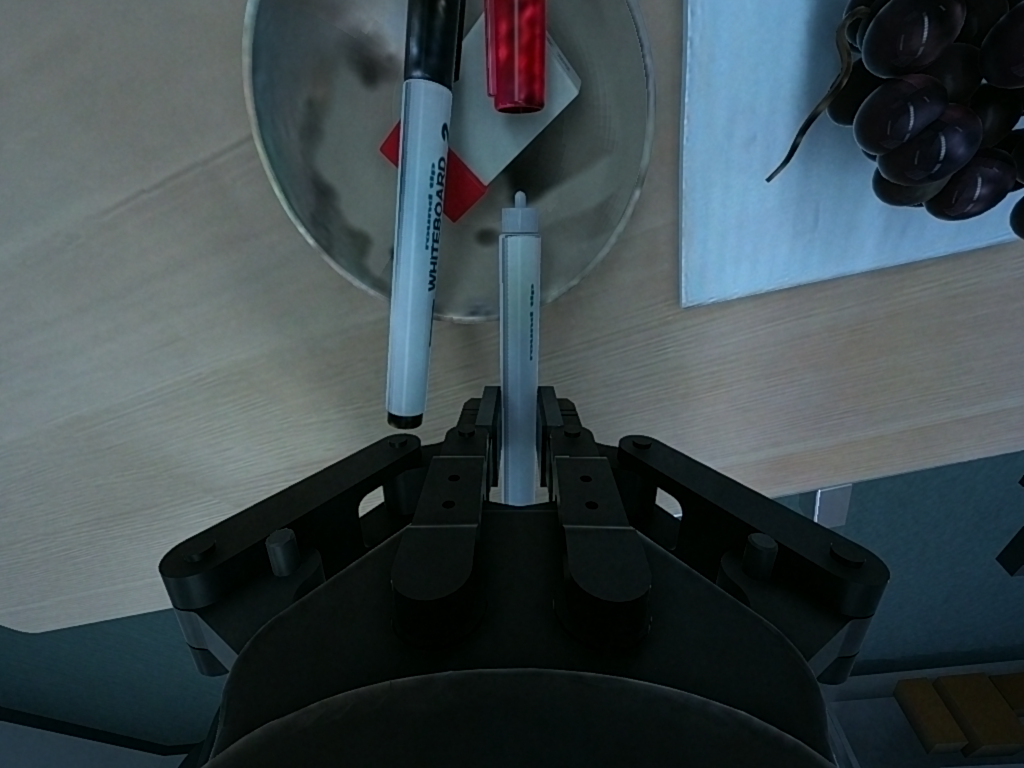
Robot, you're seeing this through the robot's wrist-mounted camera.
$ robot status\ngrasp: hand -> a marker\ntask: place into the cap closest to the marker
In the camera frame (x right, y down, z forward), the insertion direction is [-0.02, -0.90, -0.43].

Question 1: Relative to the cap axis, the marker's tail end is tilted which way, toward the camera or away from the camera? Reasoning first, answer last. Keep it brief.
If it were straight, the marker would be seen about 91° from end-on
It's seen about 86° from end-on
Its tail end leans 91 - 86 = 5° toward the camera, so its leading end points away from the camera
Final answer: toward

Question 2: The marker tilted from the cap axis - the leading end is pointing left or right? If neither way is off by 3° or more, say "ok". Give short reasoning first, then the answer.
Leading end at [520, 191]
50 mm back along its center line: [519, 345]
If it were straight, that would be at [521, 341]
The difference has a component of 2.0 px left
At about 2.77 px/mm, that's 2.0 / 2.77 = 0.7 mm
Its tail end leans asin(0.7 / 50) = 1° that way, so its leading end points right
Final answer: ok
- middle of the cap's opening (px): [519, 110]
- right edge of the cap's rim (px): [541, 109]
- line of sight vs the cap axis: 82°
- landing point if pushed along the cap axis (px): [519, 109]
